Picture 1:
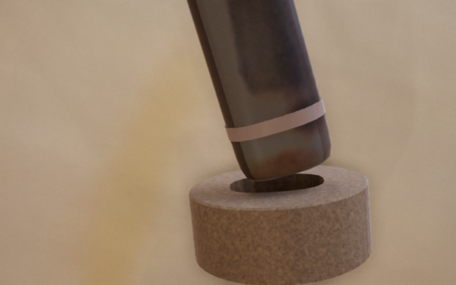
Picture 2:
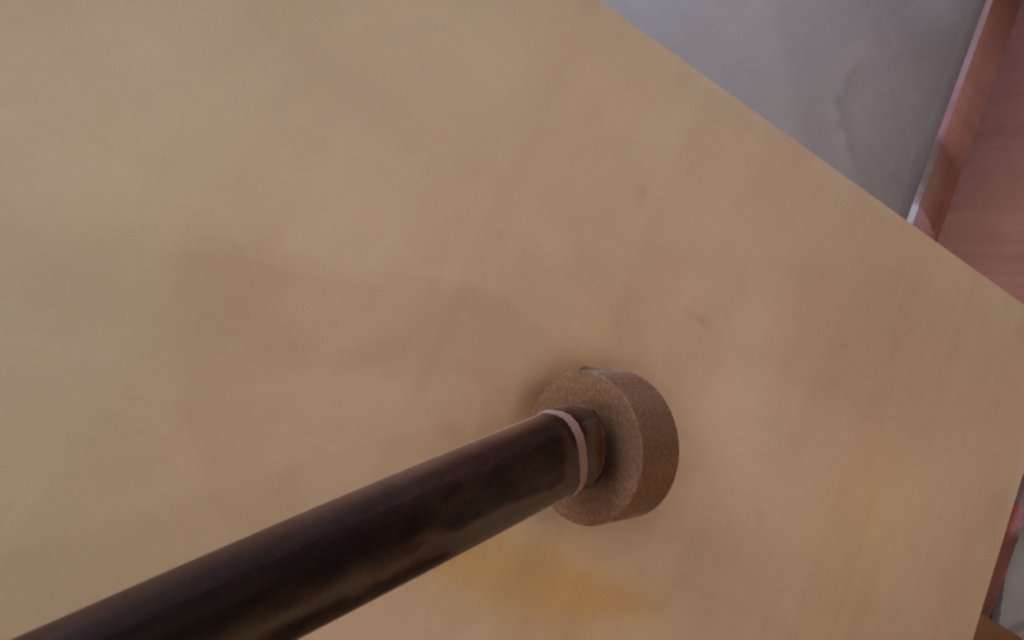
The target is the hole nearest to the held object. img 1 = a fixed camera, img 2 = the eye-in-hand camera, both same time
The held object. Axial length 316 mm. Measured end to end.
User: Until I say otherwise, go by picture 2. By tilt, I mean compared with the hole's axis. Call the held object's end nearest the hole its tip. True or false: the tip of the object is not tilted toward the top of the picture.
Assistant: False
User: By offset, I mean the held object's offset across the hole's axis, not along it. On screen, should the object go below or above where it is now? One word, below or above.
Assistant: below
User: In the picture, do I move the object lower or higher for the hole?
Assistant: Move it lower in the picture.
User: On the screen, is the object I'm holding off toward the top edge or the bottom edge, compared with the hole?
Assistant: top
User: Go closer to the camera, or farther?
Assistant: Farther.
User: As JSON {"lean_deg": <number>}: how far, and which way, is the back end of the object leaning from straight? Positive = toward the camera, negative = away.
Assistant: {"lean_deg": 3.9}
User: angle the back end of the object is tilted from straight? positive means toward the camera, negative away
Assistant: +3.9°
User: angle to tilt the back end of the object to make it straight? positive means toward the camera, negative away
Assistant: -3.9°
